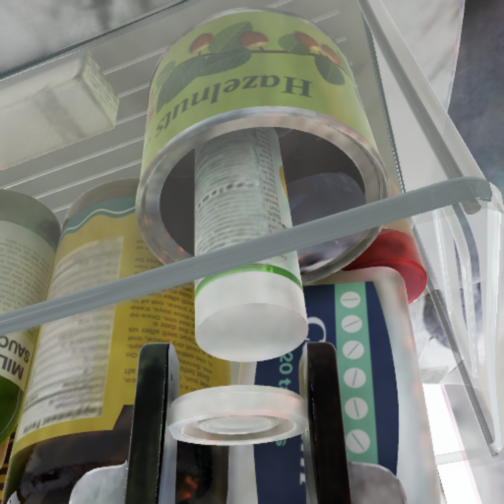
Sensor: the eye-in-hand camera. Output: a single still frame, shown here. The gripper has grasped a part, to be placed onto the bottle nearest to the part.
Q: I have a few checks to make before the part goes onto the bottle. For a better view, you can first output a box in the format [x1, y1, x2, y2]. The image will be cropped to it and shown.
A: [60, 264, 300, 504]
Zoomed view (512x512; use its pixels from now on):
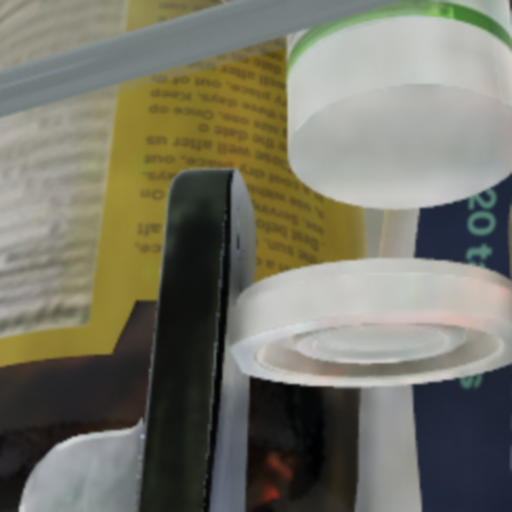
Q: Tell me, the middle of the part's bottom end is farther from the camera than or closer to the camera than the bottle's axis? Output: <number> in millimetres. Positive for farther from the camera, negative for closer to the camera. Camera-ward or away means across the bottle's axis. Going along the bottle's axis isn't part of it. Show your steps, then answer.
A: Leading end at (378, 300), bottle at (409, 152)
Gap along the axis ≈ 17.3 mm
Pushed straight on, it lands at (372, 164)
Its miss has a component of 9.0 px farther from the camera
Scale that way ≈ 4.27 px/mm
Offset = 9.0 / 4.27 = 2.1 mm
Answer: +2.1
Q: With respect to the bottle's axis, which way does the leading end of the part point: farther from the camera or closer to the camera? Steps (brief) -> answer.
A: If it were straight, the part would be seen about 66° from end-on
It's seen about 75° from end-on
Its back end leans 75 - 66 = 9° farther from the camera, so its leading end points closer to the camera
Answer: Closer
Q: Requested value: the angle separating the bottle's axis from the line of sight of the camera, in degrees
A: 59
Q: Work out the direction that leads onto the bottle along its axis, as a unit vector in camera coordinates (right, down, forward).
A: [-0.06, -0.77, 0.64]
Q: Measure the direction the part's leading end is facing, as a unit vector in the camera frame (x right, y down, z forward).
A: [-0.04, -0.85, 0.52]
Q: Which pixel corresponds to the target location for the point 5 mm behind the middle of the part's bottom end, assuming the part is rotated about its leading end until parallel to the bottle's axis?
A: (380, 344)
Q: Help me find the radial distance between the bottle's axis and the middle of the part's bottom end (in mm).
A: 5.0
